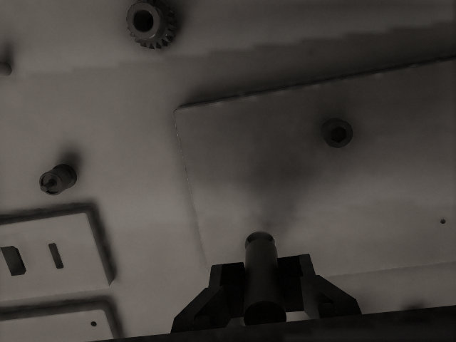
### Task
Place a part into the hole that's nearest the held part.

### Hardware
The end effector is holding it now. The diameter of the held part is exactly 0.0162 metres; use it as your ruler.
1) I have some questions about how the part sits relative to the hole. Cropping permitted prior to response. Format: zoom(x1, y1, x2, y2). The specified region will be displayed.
zoom(180, 192, 330, 342)
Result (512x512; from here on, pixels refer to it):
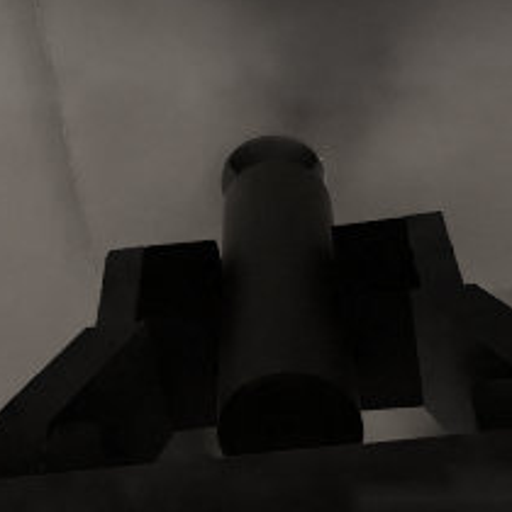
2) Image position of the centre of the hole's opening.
(273, 182)
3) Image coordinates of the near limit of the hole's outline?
(271, 135)
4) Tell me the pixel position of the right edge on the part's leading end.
(331, 204)
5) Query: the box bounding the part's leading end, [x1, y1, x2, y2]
[222, 158, 331, 253]
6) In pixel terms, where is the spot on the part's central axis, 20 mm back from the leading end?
(281, 284)
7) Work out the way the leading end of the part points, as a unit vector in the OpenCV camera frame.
[0.06, -0.30, 0.95]
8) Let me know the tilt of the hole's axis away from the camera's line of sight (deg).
29
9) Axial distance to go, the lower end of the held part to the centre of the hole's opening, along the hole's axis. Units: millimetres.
14.0 mm
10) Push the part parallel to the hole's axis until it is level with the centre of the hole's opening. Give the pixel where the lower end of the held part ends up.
(274, 162)
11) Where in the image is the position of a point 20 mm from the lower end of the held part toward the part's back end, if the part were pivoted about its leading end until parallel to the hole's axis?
(281, 283)
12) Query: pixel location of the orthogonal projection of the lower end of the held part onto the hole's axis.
(276, 228)
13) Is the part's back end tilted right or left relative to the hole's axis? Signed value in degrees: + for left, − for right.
0
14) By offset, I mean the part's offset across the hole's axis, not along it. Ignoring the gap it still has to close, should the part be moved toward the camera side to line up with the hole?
No
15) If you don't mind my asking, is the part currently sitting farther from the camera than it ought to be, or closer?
closer
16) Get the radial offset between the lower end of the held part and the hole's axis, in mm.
3.7
